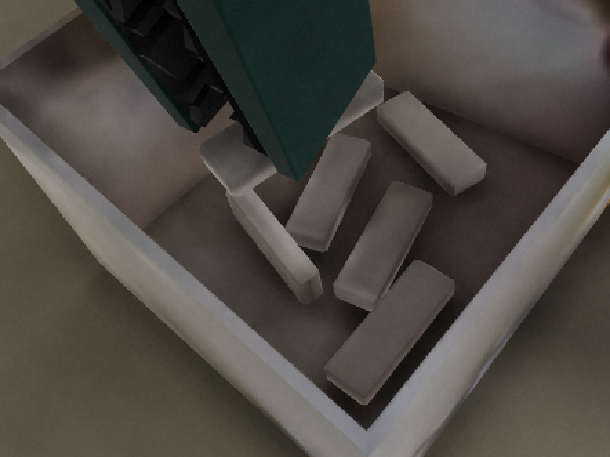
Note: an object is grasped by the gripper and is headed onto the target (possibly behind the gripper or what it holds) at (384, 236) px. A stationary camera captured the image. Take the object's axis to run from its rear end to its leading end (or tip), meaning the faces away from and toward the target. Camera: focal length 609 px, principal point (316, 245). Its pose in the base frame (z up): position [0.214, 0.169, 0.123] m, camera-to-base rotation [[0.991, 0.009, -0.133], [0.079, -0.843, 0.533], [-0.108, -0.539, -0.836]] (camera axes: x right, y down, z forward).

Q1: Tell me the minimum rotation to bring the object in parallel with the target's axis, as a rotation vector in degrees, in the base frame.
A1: [-2, 1, 0]
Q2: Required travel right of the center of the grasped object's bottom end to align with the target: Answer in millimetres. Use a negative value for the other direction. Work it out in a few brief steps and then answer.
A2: Leading end at (296, 133), target at (384, 236)
Gap along the axis ≈ 36.7 mm
Pushed straight on, it lands at (318, 246)
Its miss has a component of 67.1 px left
Scale that way ≈ 4.45 px/mm
Offset = 67.1 / 4.45 = 15.1 mm
So: 15.1
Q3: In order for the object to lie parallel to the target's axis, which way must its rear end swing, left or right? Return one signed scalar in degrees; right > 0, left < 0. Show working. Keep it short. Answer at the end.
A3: Leading end at (296, 133)
10 mm back along its center line: (286, 91)
If it were straight, that would be at (288, 90)
The difference has a component of 1.4 px left
At about 6.18 px/mm, that's 1.4 / 6.18 = 0.2 mm
Its rear end leans asin(0.2 / 10) = 1° that way, so its leading end points right
So: 1
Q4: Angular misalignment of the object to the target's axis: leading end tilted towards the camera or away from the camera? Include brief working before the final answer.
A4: Leading end at (296, 133)
10 mm back along its center line: (286, 91)
If it were straight, that would be at (288, 90)
The difference has a component of 1.3 px towards the camera
At about 4.33 px/mm, that's 1.3 / 4.33 = 0.3 mm
Its rear end leans asin(0.3 / 10) = 2° that way, so its leading end points away from the camera
So: Away
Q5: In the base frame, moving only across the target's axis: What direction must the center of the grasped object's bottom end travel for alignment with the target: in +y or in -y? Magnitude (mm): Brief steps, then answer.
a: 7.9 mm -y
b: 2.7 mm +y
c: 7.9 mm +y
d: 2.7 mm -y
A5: Move right ≈ 15.1 mm, along [0.99, 0.14, 0.00]
Move away from the camera ≈ 0.6 mm, along [-0.14, 0.99, 0.00]
y: 15.1 × 0.14 + 0.6 × 0.99 = 2.7 mm
So: b
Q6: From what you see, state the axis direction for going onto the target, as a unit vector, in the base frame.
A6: [0.00, 0.00, -1.00]
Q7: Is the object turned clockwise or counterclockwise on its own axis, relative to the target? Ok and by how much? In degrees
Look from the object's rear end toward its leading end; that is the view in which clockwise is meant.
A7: 25° clockwise
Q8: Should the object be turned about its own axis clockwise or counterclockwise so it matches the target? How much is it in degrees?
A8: 25° counterclockwise
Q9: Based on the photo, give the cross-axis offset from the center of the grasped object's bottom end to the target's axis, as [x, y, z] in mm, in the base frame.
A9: [14.8, 2.7, 0.0]
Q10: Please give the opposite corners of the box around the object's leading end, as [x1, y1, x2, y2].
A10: [204, 71, 386, 202]
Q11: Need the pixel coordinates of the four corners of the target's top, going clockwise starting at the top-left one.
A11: (392, 177), (434, 191), (375, 304), (330, 285)
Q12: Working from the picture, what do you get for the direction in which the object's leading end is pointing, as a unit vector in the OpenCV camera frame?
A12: [0.13, 0.51, 0.85]
